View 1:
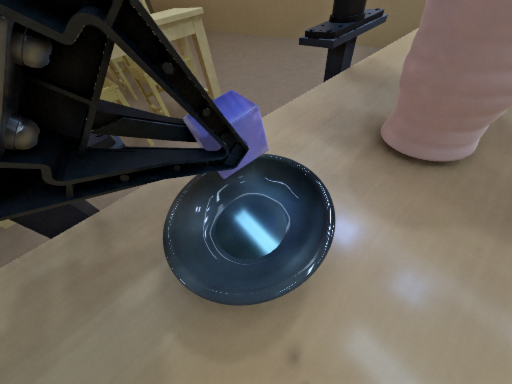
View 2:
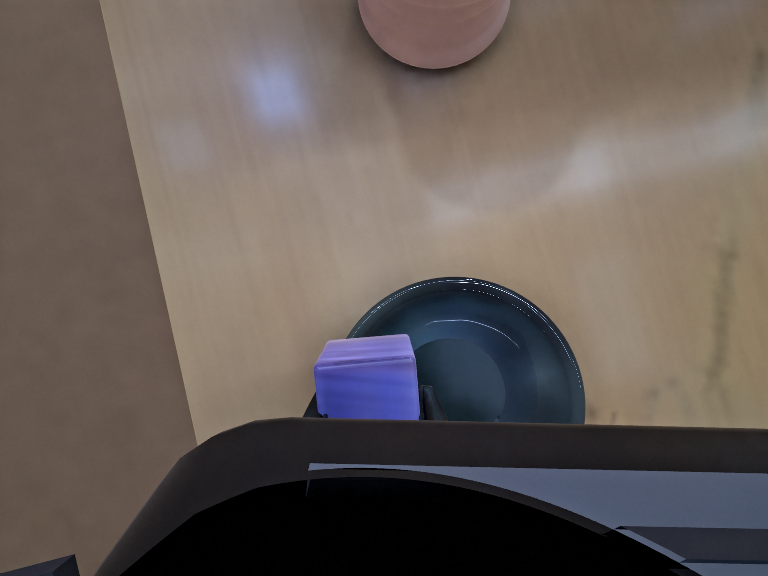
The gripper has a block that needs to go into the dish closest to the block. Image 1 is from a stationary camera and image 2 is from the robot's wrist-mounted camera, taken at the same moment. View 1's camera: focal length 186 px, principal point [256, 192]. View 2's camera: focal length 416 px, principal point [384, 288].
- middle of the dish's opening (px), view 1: [245, 206]
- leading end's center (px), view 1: [236, 153]
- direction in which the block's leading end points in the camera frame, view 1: [0.24, 0.56, 0.80]
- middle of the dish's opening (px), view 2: [455, 405]
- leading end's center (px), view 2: [371, 382]
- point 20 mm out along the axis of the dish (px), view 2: [465, 422]
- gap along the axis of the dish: 12.3 mm
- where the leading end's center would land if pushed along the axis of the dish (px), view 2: [373, 375]
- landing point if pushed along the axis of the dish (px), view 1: [240, 168]
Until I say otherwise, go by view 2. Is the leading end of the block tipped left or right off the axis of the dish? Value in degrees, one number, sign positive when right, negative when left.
-1
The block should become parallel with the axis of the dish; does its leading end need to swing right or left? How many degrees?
right, 1 deg
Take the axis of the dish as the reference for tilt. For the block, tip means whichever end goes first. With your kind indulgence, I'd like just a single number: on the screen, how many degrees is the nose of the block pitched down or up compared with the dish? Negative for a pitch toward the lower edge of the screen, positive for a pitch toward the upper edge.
+8°
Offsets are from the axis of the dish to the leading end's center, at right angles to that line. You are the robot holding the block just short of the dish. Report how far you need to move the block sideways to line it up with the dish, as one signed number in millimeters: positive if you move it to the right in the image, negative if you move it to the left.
+29.6 mm
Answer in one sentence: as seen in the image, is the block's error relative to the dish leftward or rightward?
Its error is leftward.
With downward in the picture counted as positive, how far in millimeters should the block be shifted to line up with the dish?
+10.6 mm
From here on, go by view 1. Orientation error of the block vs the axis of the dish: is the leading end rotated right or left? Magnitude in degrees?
right, 7 deg
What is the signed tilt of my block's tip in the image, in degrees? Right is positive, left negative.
7°
